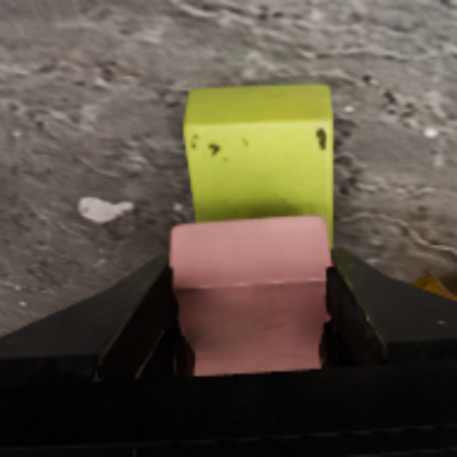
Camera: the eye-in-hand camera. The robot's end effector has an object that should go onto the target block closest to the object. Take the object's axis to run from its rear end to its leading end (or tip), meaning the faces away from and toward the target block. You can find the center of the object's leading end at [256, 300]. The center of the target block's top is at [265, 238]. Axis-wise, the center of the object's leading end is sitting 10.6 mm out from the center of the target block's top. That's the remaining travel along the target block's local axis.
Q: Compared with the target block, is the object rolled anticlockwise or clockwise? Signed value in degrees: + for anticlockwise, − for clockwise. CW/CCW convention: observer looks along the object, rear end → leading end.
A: 0

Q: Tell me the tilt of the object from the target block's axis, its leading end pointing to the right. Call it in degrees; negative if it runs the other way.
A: -4

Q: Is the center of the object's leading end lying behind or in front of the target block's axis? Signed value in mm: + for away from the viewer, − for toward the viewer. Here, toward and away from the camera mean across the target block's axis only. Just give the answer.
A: +9

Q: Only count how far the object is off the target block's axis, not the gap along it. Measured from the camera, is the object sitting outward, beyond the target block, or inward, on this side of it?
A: Outward

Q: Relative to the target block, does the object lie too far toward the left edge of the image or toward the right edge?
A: It lies too far toward the left edge.

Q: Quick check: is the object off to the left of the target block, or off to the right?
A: It's off to the left.

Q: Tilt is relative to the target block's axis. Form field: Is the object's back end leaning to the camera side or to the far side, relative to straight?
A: The back end leans 12° to the far side.

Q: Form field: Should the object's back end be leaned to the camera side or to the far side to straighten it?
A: The back end should be leaned 12° to the camera side.

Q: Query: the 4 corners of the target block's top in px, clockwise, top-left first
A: [180, 125], [333, 120], [333, 329], [210, 331]

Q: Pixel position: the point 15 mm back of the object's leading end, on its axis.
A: [259, 361]

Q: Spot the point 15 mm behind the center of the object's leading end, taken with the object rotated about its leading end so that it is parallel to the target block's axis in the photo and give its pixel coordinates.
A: [254, 352]

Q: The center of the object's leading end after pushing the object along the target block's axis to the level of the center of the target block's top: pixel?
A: [258, 266]
